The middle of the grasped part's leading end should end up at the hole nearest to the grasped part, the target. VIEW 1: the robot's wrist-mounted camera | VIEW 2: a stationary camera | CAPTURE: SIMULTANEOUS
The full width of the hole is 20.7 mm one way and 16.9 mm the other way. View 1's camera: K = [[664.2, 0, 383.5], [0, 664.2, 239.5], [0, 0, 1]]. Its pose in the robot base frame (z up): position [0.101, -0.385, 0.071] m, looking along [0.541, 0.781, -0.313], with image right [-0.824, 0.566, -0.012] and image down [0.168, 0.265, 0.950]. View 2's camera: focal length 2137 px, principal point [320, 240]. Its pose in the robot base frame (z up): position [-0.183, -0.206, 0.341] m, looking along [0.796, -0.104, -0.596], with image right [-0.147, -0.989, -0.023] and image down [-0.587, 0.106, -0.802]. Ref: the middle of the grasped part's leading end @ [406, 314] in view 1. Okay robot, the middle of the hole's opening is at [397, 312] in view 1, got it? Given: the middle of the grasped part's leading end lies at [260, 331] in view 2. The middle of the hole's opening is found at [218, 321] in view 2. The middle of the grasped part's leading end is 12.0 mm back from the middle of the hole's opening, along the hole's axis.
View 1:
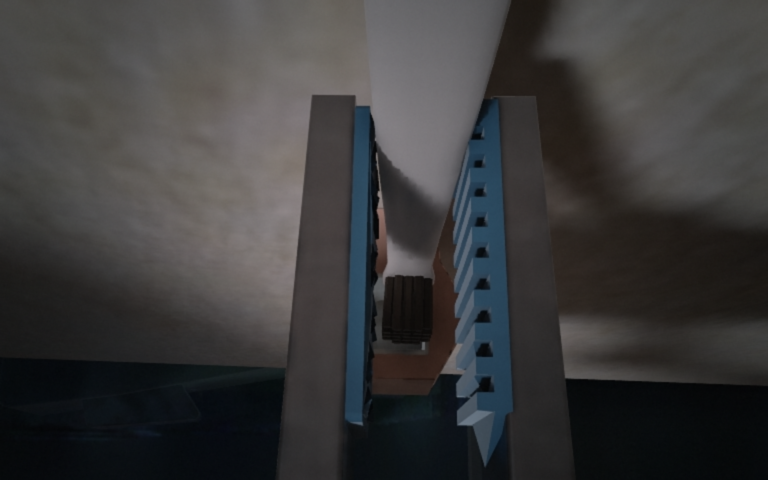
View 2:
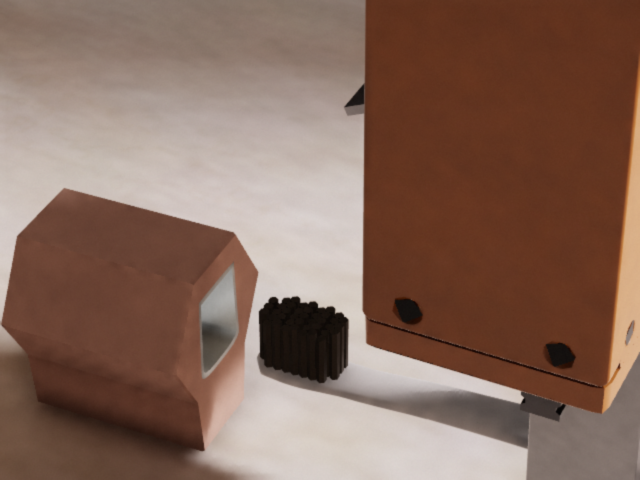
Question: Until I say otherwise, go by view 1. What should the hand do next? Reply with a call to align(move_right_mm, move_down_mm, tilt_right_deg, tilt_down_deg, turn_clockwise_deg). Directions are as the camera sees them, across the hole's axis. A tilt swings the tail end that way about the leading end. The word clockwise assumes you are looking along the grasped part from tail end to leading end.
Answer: align(-2.5, -2.9, 0, 0, -1)
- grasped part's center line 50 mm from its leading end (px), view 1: [412, 257]
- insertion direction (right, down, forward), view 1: [0.02, 0.31, 0.95]
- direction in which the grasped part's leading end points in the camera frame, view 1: [0.01, 0.32, 0.95]
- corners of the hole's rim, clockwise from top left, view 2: [233, 266], [237, 335], [204, 377], [199, 307]
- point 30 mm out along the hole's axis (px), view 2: [336, 354]
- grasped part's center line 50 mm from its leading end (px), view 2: [463, 391]
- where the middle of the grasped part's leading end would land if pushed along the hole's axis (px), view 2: [213, 318]
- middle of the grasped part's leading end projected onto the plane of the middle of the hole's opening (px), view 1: [406, 322]
